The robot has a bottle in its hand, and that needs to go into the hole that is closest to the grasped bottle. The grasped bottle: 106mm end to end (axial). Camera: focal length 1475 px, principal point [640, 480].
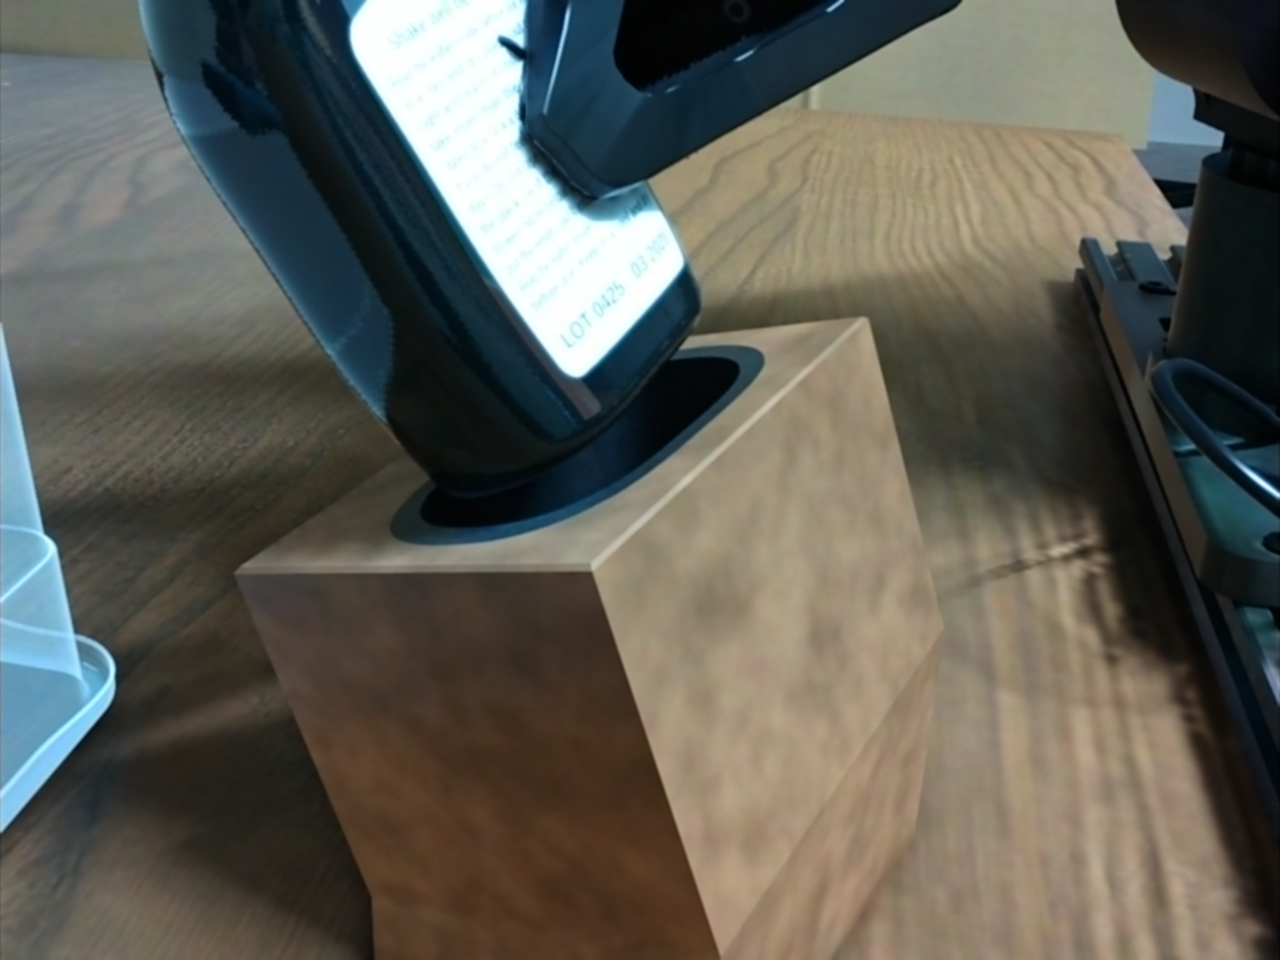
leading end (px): [585, 401]
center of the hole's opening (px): [586, 434]
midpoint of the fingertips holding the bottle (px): [463, 203]
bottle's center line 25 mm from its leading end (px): [485, 247]
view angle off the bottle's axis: 75°
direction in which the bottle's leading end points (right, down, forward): [0.52, 0.80, 0.32]
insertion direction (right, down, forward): [0.28, 0.90, 0.34]
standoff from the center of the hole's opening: 6.1 mm
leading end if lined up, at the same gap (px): [574, 394]
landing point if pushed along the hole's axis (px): [598, 442]

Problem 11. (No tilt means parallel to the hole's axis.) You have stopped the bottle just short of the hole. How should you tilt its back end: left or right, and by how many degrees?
Right, 15°

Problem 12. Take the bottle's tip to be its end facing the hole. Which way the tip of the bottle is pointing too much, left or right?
It points too much to the right.

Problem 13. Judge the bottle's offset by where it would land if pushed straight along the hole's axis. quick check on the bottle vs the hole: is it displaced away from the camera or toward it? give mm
toward the camera, 5.4 mm
